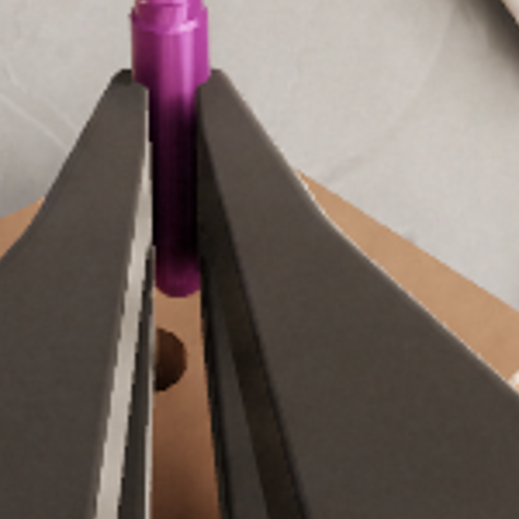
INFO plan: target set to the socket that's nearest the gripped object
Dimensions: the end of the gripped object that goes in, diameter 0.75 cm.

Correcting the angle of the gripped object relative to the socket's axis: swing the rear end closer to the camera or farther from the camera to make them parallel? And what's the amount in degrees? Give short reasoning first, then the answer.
Leading end at (178, 279)
30 mm back along its center line: (169, 26)
If it were straight, that would be at (162, 22)
The difference has a component of 4.7 px closer to the camera
At about 5.08 px/mm, that's 4.7 / 5.08 = 0.9 mm
Its rear end leans asin(0.9 / 30) = 2° that way, so its leading end points farther from the camera
Answer: Farther, 2°
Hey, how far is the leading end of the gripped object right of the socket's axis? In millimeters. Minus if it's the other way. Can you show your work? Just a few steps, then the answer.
Leading end at (178, 279), socket at (143, 359)
Gap along the axis ≈ 12.6 mm
Pushed straight in, it lands at (184, 376)
Its miss has a component of 39.5 px right
Scale that way ≈ 9.19 px/mm
Offset = 39.5 / 9.19 = 4.3 mm
Answer: 4.3
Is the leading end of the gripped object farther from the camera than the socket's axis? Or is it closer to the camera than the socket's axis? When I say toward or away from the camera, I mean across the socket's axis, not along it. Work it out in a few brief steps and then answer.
Leading end at (178, 279), socket at (143, 359)
Gap along the axis ≈ 12.6 mm
Pushed straight in, it lands at (184, 376)
Its miss has a component of 20.1 px closer to the camera
Scale that way ≈ 7.16 px/mm
Offset = 20.1 / 7.16 = 2.8 mm
Answer: Closer
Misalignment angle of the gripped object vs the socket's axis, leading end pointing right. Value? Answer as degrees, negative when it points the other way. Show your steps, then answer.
Leading end at (178, 279)
30 mm back along its center line: (169, 26)
If it were straight, that would be at (162, 22)
The difference has a component of 6.5 px right
At about 10.42 px/mm, that's 6.5 / 10.42 = 0.6 mm
Its rear end leans asin(0.6 / 30) = 1° that way, so its leading end points left
Answer: -1
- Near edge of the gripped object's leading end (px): (181, 305)
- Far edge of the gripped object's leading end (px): (176, 255)
